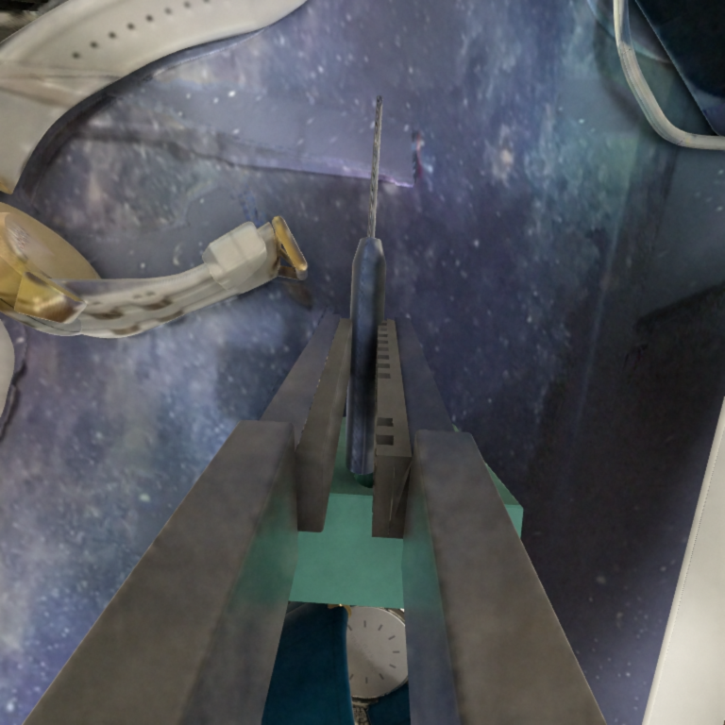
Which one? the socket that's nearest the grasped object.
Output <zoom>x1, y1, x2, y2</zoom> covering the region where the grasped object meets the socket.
<zoom>250, 270, 510, 530</zoom>
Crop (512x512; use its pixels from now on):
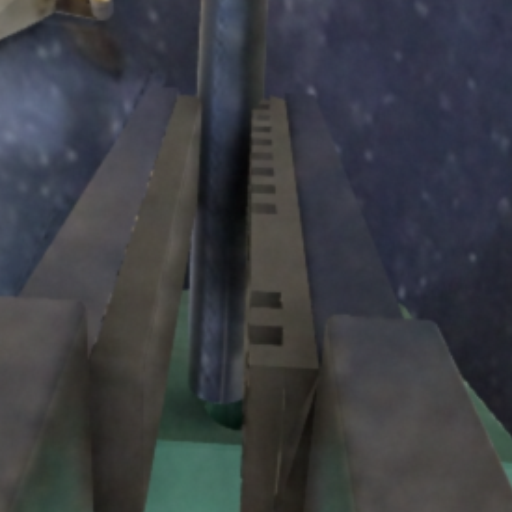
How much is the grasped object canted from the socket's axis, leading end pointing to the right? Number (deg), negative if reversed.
+0.8
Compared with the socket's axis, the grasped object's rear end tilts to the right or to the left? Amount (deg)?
left, 0.8 deg
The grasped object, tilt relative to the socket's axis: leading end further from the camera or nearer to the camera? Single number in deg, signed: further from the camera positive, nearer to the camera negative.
+0.7
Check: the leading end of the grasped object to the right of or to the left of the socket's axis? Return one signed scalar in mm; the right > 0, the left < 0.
-2.8
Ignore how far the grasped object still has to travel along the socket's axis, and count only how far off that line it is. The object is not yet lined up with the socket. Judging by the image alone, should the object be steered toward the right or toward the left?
Toward the right
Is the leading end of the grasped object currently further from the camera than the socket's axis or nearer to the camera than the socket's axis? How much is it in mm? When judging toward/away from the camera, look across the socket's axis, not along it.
further, 0.1 mm
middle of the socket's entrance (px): (241, 409)
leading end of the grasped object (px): (219, 388)
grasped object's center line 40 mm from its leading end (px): (234, 63)
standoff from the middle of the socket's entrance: 2.4 mm
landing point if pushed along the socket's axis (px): (218, 407)
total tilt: 1.0 deg
